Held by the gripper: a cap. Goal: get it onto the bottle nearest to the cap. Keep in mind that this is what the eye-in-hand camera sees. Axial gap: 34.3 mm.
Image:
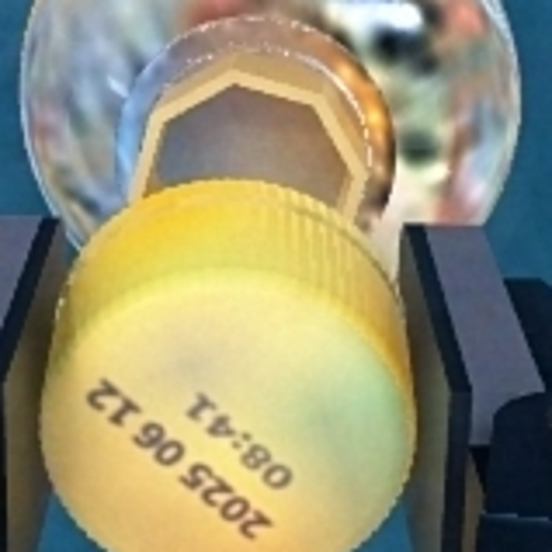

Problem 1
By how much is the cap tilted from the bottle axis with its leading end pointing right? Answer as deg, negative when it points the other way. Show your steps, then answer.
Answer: Leading end at (230, 336)
10 mm back along its center line: (228, 399)
If it were straight, that would be at (222, 376)
The difference has a component of 6.2 px right
At about 12.17 px/mm, that's 6.2 / 12.17 = 0.5 mm
Its back end leans asin(0.5 / 10) = 3° that way, so its leading end points left
So: -3
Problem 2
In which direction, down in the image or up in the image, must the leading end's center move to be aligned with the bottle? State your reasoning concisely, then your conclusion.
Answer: Leading end at (230, 336), bottle at (247, 187)
Gap along the axis ≈ 34.3 mm
Pushed straight on, it lands at (252, 232)
Its miss has a component of 45.2 px down in the image
Scale that way ≈ 9.14 px/mm
Offset = 45.2 / 9.14 = 4.9 mm
So: Up
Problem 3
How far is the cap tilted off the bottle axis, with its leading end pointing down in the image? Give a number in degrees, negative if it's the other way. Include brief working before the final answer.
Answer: Leading end at (230, 336)
10 mm back along its center line: (228, 399)
If it were straight, that would be at (222, 376)
The difference has a component of 23.6 px down in the image
At about 11.57 px/mm, that's 23.6 / 11.57 = 2.0 mm
Its back end leans asin(2.0 / 10) = 12° that way, so its leading end points up in the image
So: -12
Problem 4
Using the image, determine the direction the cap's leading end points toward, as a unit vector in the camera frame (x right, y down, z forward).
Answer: [0.02, -0.40, 0.92]
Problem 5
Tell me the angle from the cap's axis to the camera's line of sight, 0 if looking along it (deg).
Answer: 30°
